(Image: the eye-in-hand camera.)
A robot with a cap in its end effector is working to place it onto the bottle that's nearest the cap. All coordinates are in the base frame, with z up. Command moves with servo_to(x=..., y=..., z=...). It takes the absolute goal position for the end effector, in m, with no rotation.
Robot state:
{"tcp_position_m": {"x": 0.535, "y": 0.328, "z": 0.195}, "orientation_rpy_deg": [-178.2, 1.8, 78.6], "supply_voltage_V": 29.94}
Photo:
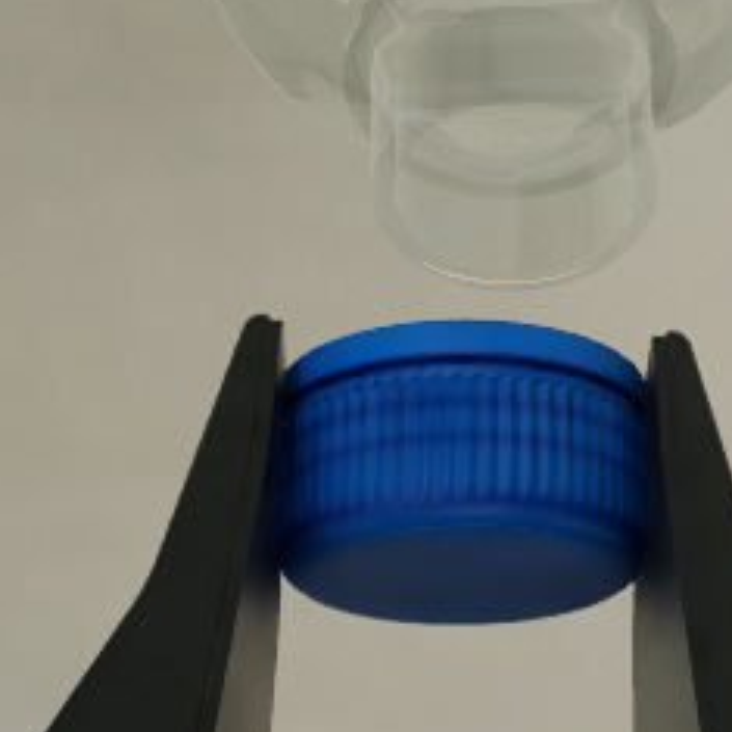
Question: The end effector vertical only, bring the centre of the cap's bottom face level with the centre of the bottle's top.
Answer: servo_to(x=0.535, y=0.328, z=0.174)
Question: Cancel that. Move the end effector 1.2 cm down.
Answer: servo_to(x=0.535, y=0.328, z=0.183)
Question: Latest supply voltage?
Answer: 29.94 V
